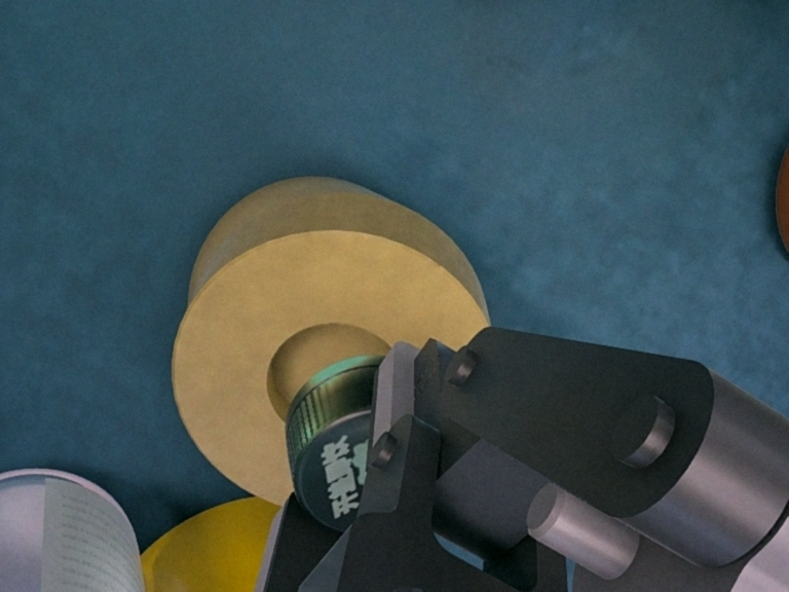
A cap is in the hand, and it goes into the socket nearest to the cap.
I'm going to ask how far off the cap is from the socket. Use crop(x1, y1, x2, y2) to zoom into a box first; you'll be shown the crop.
crop(130, 100, 590, 560)
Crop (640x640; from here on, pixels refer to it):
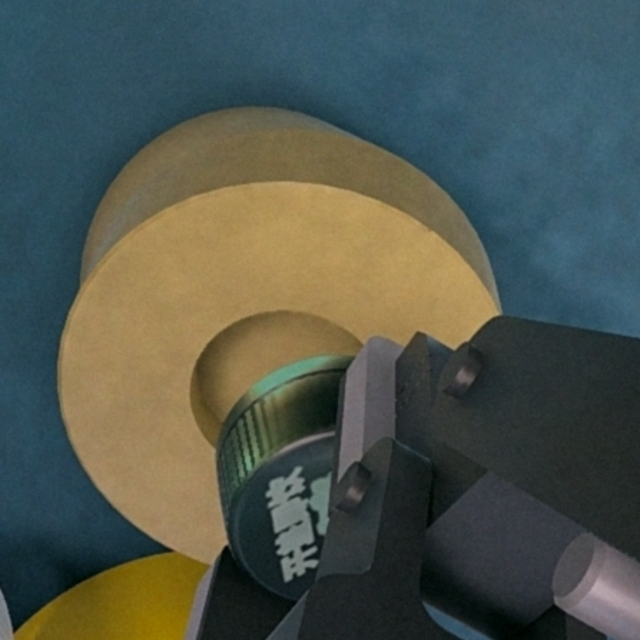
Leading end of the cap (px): (324, 446)
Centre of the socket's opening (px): (286, 396)
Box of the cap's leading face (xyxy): [215, 353, 430, 532]
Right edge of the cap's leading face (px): (430, 440)
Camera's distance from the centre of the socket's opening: 21.3 cm
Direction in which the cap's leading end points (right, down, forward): [-0.22, -0.48, 0.85]
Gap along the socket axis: 34 mm
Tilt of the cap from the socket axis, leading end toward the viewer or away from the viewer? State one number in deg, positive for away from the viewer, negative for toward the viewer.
-3.7
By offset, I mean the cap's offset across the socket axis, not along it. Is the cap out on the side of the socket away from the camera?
No
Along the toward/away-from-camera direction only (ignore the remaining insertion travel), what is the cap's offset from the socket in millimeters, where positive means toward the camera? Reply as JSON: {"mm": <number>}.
{"mm": 12}
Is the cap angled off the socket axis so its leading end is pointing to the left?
Yes
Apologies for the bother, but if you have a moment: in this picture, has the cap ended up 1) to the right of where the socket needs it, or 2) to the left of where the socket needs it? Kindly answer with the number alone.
1
